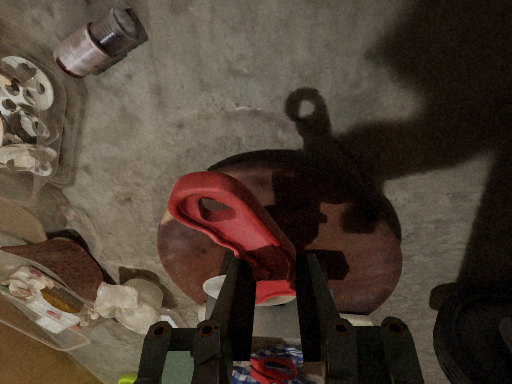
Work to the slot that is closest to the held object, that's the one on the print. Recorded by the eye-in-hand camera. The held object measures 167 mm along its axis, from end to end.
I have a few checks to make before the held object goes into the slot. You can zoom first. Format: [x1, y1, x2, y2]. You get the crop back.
[130, 104, 410, 384]
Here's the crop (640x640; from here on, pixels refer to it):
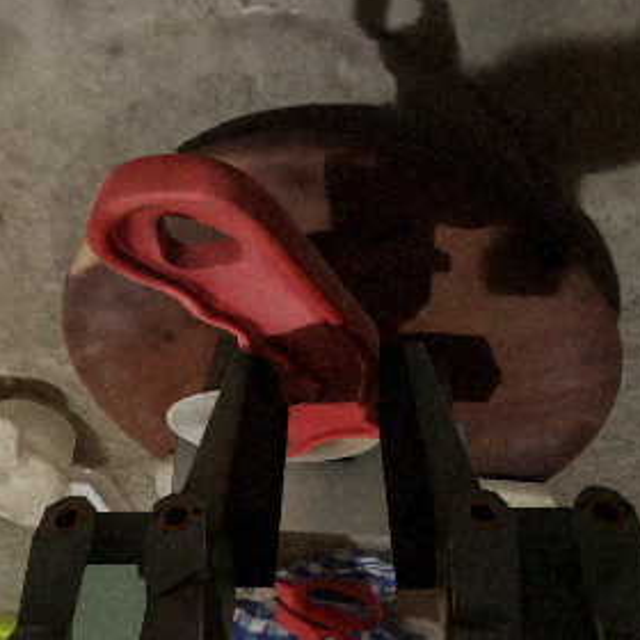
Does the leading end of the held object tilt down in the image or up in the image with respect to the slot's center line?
down
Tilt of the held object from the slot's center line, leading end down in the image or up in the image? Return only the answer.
down
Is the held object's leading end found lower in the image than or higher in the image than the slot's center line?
lower
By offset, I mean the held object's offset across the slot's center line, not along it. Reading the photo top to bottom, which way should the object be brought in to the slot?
Toward the top
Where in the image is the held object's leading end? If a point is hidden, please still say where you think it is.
(282, 460)
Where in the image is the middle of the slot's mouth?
(280, 456)
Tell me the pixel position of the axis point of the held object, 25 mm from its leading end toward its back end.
(276, 440)
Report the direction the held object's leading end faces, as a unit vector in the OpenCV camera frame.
[0.08, 0.61, 0.79]
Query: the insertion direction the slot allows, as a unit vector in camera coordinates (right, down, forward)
[0.08, 0.39, 0.92]
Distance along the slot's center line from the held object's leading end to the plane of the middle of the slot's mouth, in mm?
Can't tell exactly when looking along the axis: probably 0 to 19 mm. A look from the side would settle it.
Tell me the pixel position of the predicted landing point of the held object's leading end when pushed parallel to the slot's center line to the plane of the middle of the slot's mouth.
(283, 460)
